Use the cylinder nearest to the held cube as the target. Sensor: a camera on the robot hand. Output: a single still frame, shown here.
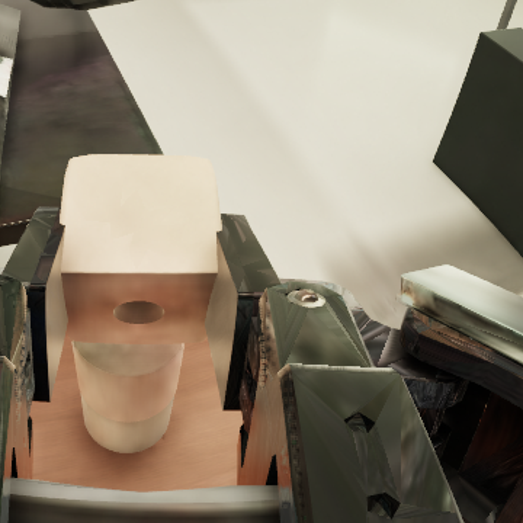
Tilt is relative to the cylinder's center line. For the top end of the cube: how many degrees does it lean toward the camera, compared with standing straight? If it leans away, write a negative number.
+7.4°
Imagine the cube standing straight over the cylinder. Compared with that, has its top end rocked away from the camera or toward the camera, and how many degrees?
Toward the camera, 7.4 degrees.
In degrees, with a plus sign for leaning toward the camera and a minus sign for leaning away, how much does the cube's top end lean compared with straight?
+7.4°
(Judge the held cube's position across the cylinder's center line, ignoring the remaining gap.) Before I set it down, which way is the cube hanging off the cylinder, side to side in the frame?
Right
